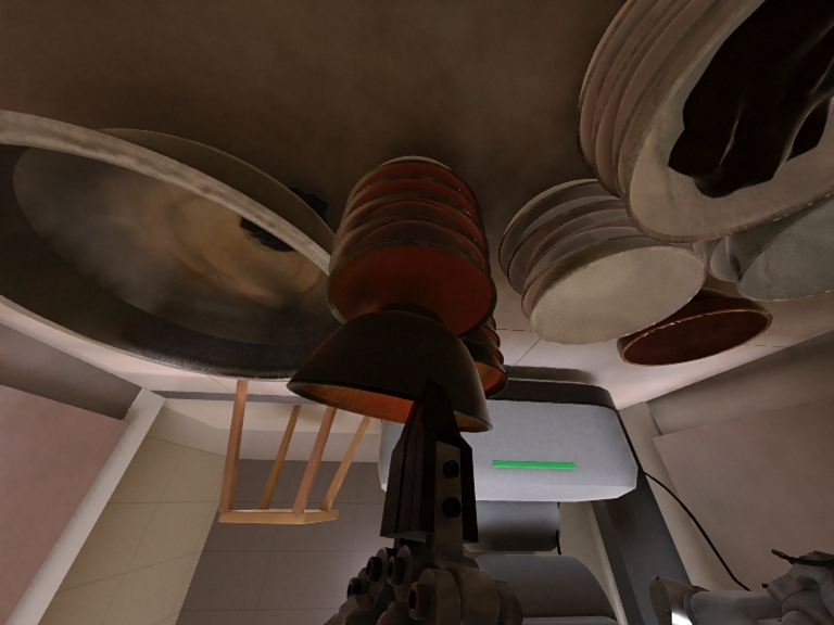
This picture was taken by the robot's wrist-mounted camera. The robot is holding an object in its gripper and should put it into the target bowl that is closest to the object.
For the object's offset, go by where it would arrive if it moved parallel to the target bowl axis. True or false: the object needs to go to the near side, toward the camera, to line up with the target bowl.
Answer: True

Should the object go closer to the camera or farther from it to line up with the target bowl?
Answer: Closer

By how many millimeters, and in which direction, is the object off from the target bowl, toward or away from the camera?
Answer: 5.6 mm away from the camera

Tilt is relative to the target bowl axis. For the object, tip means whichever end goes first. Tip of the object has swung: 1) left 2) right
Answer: 2

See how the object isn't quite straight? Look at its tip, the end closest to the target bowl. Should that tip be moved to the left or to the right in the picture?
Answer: Left

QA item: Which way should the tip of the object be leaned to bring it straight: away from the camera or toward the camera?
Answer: The tip should be leaned 6° away from the camera.

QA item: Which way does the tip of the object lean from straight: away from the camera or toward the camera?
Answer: The tip leans 6° toward the camera.

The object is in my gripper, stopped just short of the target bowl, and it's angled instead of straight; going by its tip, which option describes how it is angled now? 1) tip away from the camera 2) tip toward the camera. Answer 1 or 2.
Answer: 2
